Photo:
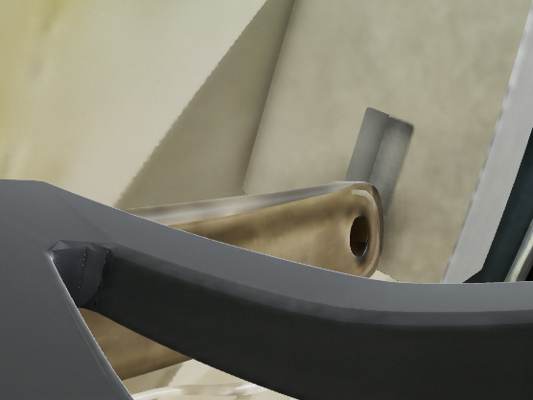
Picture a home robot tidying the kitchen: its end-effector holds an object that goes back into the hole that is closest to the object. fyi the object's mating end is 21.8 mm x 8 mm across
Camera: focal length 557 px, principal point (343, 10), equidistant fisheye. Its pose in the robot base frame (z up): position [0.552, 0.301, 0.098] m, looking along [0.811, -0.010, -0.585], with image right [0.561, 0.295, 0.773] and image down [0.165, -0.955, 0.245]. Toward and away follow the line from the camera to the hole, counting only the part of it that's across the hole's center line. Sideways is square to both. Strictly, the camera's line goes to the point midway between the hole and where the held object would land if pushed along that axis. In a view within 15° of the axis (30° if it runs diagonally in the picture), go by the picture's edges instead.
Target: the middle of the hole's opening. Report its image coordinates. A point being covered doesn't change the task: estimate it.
(373, 169)
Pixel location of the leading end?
(369, 226)
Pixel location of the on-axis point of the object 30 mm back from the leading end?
(296, 246)
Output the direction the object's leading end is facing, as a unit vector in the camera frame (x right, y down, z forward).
[0.47, 0.21, 0.86]
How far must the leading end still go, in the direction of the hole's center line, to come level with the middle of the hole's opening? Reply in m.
0.006 m
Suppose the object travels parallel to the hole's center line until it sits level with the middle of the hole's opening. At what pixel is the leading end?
(382, 222)
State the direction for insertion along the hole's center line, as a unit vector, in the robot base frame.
[1.00, 0.00, 0.00]
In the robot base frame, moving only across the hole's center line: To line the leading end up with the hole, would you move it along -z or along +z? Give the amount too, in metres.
-z, 0.007 m
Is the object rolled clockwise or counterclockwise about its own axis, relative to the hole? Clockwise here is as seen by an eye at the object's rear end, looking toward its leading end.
Counterclockwise
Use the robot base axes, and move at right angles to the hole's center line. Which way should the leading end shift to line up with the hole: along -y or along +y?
+y
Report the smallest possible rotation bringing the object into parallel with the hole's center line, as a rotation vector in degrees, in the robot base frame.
[0, -5, 4]
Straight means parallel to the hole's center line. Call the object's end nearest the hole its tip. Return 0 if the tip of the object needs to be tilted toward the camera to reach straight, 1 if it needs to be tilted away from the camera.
0
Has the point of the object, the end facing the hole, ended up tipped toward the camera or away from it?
Away from it
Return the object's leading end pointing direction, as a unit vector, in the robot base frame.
[0.99, -0.07, -0.08]
